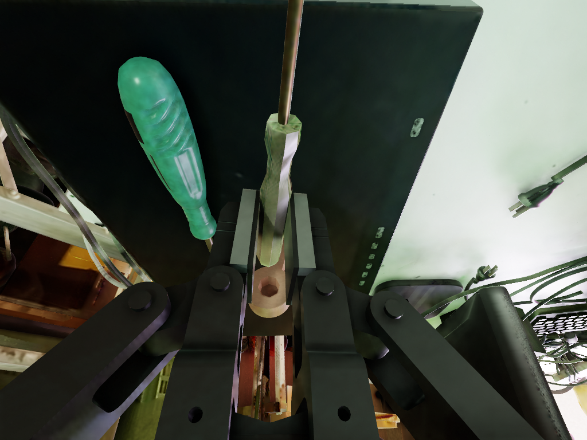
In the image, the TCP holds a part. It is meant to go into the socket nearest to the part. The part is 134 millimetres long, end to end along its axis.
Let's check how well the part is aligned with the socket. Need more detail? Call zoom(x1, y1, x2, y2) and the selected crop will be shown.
zoom(210, 170, 380, 340)
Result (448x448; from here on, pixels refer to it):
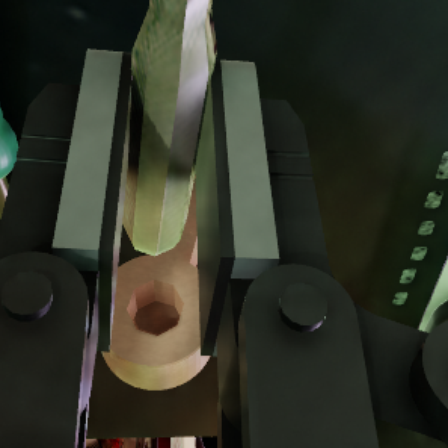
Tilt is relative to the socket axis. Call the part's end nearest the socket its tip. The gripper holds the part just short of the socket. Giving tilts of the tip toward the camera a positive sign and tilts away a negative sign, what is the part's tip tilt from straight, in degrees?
-2°
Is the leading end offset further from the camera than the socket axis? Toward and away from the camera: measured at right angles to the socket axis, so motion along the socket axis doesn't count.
No
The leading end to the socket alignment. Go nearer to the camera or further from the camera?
Further
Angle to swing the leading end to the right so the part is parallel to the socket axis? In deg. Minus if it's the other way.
5
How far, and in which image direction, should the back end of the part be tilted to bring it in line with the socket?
5° to the left
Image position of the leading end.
(153, 230)
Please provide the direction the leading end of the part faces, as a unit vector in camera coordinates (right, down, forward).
[-0.12, 0.60, 0.79]
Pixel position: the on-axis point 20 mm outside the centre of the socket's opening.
(151, 264)
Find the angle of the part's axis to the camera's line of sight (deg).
30 degrees
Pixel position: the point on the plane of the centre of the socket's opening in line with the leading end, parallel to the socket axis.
(160, 322)
